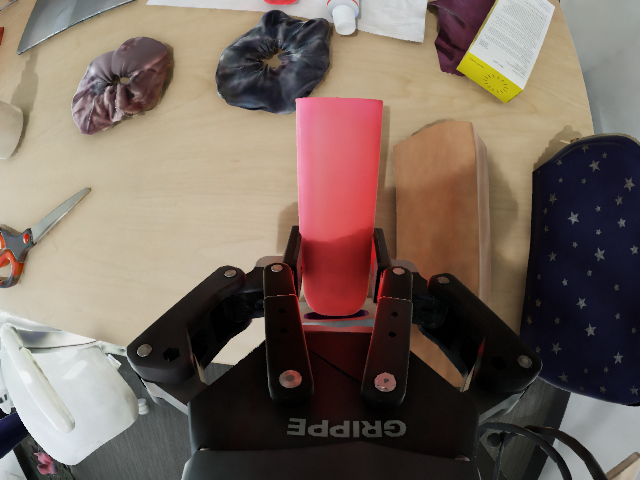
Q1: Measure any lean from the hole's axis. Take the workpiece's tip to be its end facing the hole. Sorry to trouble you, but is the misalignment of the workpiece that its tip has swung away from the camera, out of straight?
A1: Yes
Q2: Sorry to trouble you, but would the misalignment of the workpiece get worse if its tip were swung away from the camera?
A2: Yes
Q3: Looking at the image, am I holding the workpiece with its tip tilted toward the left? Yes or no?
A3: Yes
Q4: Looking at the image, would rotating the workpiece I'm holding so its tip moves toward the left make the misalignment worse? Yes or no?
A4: Yes
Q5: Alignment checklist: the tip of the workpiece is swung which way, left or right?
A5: left
